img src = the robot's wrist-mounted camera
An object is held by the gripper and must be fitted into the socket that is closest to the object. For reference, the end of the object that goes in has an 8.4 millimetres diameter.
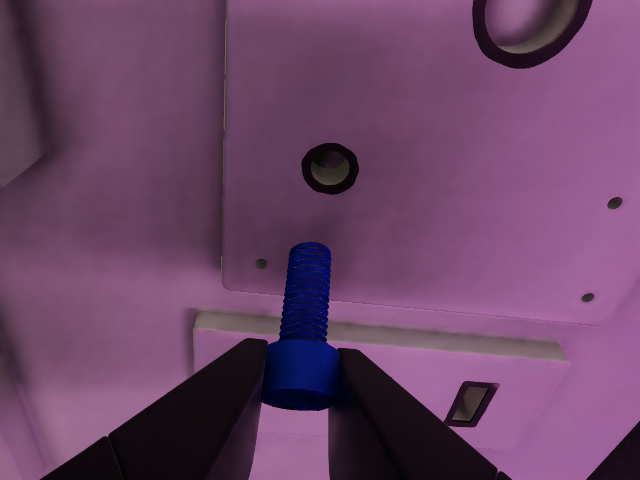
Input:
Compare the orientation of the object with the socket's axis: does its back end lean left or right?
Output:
left

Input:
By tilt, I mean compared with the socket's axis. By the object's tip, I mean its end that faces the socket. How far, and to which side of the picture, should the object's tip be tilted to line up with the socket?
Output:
3° to the left

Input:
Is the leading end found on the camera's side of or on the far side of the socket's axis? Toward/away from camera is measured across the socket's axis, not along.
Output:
far side

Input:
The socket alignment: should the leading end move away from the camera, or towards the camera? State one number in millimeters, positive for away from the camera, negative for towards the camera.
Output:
-8

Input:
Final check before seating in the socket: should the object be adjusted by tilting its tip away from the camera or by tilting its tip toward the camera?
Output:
It should be adjusted by tilting its tip 21° away from the camera.

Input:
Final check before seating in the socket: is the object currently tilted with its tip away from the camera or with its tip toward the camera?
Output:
It is tilted with its tip 21° toward the camera.

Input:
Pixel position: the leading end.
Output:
(310, 253)

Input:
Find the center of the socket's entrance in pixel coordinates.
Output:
(330, 169)

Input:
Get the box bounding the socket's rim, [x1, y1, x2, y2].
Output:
[310, 151, 349, 186]

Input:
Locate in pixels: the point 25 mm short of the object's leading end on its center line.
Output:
(302, 381)

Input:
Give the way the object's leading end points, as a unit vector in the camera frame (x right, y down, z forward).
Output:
[0.04, -0.82, 0.57]

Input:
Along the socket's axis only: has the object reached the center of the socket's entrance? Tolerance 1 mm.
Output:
no

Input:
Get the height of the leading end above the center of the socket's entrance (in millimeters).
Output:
21 mm

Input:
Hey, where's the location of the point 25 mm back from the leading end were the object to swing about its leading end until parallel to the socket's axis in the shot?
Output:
(309, 352)

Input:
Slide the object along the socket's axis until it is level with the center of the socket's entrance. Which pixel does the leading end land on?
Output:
(310, 201)
